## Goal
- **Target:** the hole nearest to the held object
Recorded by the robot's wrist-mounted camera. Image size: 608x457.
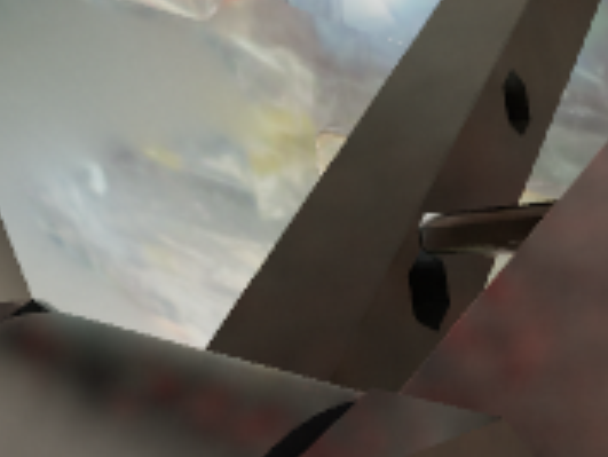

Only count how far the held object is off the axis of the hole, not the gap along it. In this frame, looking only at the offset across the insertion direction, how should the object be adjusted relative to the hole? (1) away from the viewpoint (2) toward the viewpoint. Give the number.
1

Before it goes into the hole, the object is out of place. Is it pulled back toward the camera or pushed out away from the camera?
Pulled back

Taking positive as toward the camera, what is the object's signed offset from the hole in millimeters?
+2.4 mm

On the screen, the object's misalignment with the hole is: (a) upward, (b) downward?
(a) upward
